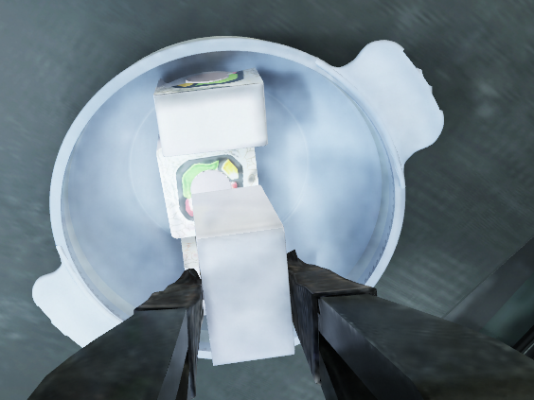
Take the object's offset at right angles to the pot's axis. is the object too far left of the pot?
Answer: yes
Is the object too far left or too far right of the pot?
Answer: left
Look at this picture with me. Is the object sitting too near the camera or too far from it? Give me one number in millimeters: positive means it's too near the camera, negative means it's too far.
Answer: -3.1 mm
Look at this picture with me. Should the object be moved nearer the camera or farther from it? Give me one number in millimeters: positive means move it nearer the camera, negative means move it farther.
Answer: +3.1 mm
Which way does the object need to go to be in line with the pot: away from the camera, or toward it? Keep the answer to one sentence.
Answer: It needs to go toward the camera.
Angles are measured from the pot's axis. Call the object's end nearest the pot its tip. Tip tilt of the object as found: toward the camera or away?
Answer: As found, the tip is tilted 5° away from the camera.
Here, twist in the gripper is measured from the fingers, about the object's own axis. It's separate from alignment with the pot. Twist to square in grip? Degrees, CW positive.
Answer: +3°
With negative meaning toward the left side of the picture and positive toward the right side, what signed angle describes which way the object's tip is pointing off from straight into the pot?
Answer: -2°
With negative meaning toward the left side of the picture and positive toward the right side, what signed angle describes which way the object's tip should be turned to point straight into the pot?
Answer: +2°
